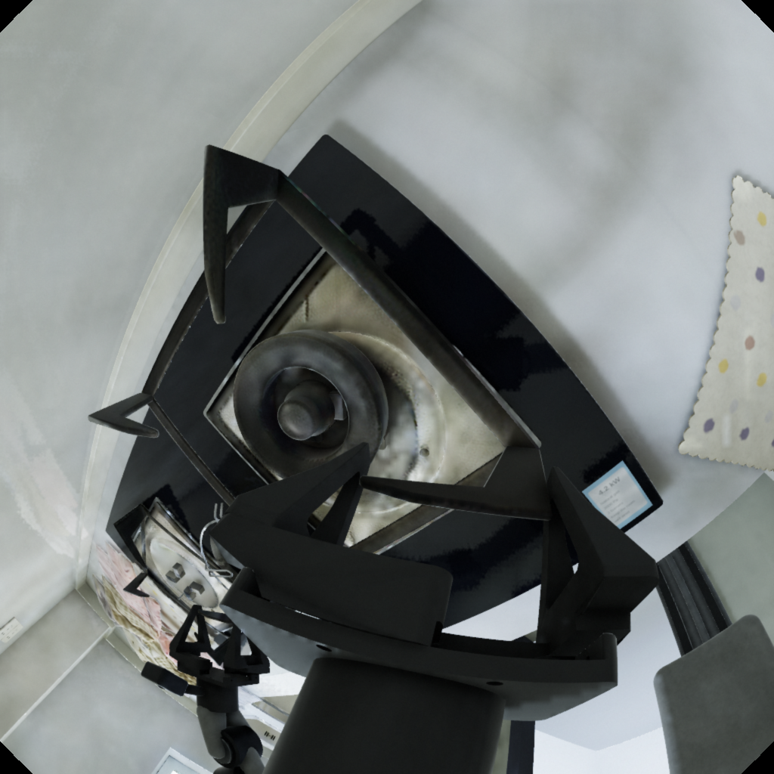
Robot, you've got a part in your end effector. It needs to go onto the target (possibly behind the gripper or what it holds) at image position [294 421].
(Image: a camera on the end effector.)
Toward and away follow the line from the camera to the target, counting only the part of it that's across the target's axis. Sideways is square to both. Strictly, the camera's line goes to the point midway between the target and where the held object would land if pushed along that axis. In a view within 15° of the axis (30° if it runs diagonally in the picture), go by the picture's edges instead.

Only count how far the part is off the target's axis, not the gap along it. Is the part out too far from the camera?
No

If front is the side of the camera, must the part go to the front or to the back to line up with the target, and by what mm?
To the back, 14.6 mm.

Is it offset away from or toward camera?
Toward

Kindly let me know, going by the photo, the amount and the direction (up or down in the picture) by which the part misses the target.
Up, 4.8 mm

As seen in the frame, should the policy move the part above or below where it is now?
Below

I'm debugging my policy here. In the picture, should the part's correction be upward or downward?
Downward

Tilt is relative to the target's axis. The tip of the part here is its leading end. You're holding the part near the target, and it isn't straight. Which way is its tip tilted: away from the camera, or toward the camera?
toward

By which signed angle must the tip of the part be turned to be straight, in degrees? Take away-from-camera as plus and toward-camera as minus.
+2°

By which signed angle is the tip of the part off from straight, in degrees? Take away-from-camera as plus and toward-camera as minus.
-2°
